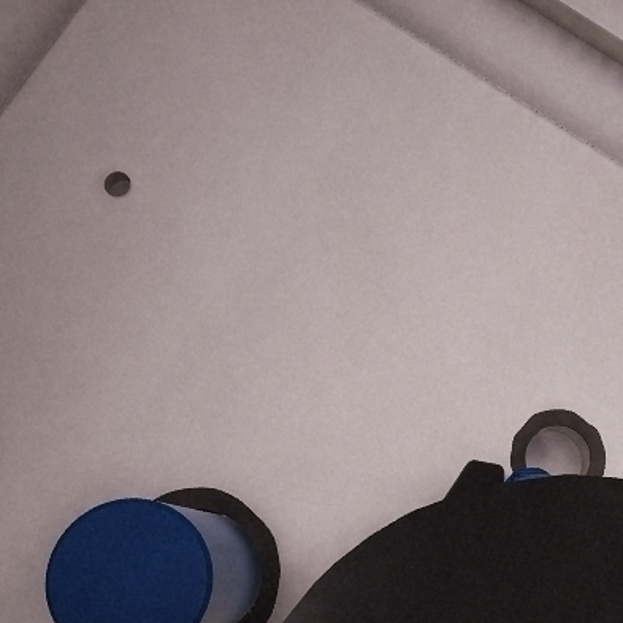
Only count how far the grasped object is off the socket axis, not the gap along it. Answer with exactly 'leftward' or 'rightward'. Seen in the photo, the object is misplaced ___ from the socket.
leftward
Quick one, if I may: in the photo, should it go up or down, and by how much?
Up, 5.4 mm
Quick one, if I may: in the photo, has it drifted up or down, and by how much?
Down, 5.4 mm
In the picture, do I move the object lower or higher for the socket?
Move it higher in the picture.
